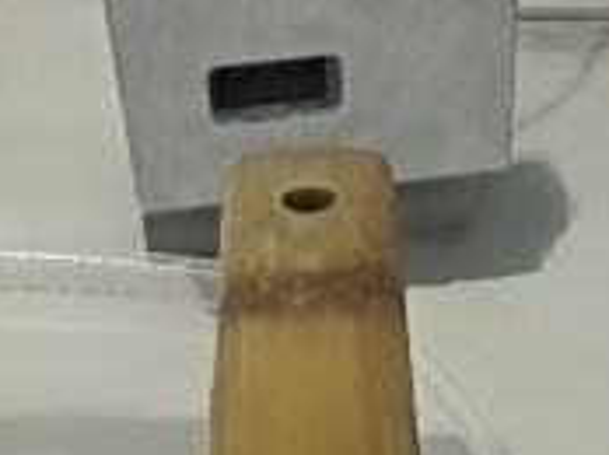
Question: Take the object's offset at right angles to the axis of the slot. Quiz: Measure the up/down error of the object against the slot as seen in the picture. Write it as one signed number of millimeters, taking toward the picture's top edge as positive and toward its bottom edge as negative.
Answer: -2.2 mm

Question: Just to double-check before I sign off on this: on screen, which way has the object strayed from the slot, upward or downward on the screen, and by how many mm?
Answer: Downward, 2.2 mm

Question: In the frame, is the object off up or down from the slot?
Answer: down

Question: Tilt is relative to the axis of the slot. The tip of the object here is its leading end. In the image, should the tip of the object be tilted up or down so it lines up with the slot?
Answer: down

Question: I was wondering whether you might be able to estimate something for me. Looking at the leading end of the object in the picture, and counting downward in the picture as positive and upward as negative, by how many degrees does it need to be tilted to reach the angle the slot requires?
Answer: +12°

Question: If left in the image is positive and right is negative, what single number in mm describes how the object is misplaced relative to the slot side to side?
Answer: +3.6 mm

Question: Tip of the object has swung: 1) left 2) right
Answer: 2
